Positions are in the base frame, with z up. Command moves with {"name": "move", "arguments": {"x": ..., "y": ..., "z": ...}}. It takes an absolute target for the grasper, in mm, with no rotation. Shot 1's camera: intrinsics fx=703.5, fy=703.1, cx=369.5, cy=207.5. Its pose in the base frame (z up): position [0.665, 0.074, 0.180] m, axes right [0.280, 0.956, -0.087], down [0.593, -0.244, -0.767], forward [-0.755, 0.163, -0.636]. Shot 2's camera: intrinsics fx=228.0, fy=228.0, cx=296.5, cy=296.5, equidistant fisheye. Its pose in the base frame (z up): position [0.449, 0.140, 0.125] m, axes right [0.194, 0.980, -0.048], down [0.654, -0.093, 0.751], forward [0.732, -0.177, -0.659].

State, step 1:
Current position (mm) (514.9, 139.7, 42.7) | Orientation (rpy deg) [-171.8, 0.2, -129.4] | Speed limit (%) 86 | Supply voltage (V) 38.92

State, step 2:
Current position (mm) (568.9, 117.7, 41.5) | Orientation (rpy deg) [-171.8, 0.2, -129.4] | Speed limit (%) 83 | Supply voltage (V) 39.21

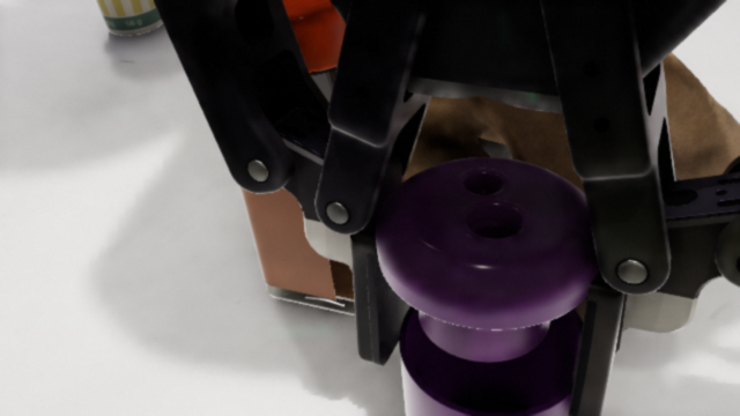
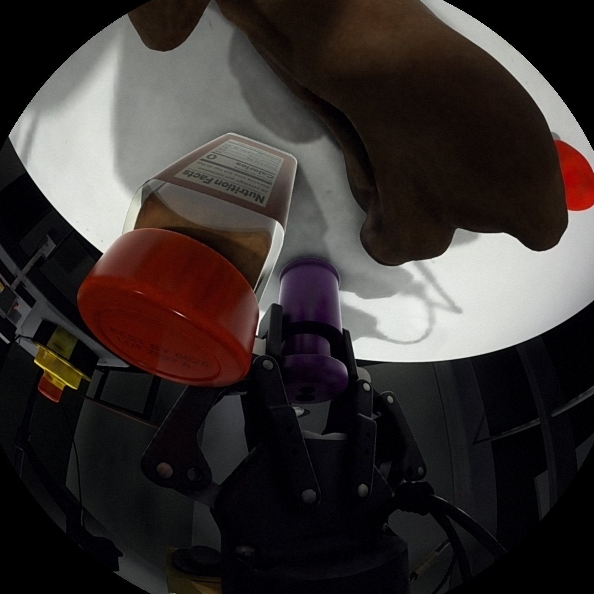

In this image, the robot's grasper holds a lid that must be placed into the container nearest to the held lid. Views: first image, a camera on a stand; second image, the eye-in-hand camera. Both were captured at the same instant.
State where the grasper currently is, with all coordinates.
(568.9, 117.7, 41.5)
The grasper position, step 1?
(514.9, 139.7, 42.7)
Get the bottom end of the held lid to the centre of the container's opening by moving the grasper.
{"name": "move", "arguments": {"x": 571.4, "y": 119.0, "z": 35.2}}
